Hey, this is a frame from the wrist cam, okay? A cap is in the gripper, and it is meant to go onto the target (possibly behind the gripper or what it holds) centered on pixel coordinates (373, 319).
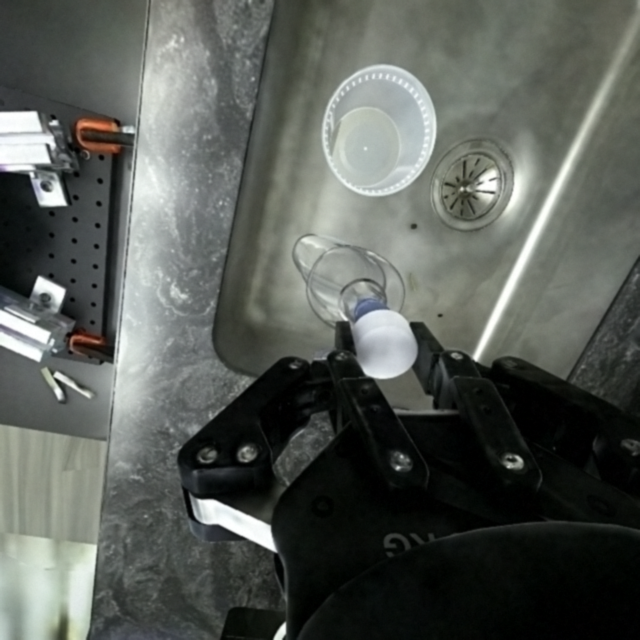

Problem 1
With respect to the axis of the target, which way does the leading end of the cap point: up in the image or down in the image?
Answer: Up
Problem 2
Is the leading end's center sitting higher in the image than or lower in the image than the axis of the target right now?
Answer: Lower
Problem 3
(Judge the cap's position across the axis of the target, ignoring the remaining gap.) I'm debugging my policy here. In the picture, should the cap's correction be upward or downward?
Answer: Upward
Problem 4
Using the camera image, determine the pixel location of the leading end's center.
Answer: (380, 335)
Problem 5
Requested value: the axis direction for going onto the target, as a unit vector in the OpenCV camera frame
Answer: [-0.05, -0.32, 0.95]
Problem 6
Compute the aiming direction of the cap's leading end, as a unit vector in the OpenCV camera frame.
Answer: [0.00, -0.49, 0.87]
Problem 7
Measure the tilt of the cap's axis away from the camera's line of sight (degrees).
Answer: 33.6 deg
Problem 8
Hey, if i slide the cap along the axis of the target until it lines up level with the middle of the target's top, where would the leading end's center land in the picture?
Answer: (378, 332)
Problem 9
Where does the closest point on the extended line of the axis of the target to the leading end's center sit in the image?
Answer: (375, 322)
